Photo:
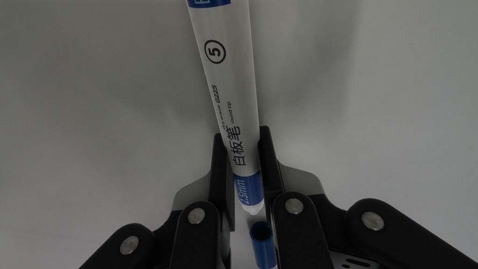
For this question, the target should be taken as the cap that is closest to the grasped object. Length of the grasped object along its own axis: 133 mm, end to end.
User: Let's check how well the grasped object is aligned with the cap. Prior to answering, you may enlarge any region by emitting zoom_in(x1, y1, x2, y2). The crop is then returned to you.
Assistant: zoom_in(200, 160, 300, 260)
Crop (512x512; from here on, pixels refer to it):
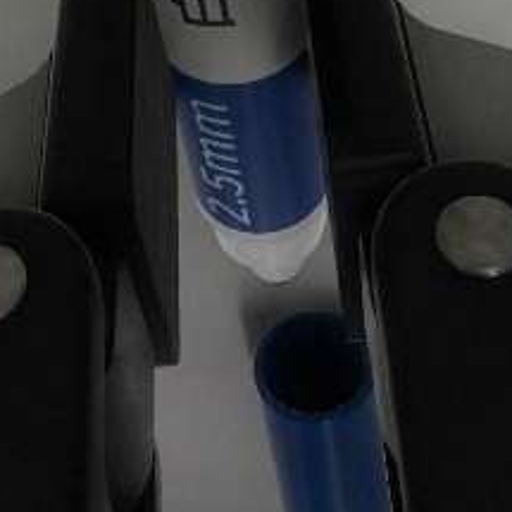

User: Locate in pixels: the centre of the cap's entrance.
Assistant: (314, 363)

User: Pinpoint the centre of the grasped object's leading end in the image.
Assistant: (279, 277)

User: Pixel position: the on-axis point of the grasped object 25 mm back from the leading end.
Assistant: (262, 176)

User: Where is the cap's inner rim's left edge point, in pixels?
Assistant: (262, 372)

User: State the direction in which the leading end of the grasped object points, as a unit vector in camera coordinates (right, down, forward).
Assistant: [0.13, 0.71, 0.69]

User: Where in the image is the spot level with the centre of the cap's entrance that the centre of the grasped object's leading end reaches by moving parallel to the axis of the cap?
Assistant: (292, 341)

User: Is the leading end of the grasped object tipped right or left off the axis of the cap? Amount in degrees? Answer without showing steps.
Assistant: 0.6° left

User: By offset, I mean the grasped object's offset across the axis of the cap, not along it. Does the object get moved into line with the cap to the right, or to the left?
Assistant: right

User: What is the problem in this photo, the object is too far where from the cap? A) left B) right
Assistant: A

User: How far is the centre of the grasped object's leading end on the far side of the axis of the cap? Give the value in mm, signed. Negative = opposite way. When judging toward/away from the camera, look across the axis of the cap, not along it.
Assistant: 3.7

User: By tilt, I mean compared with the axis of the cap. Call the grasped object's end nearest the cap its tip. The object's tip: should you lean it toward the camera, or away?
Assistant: toward
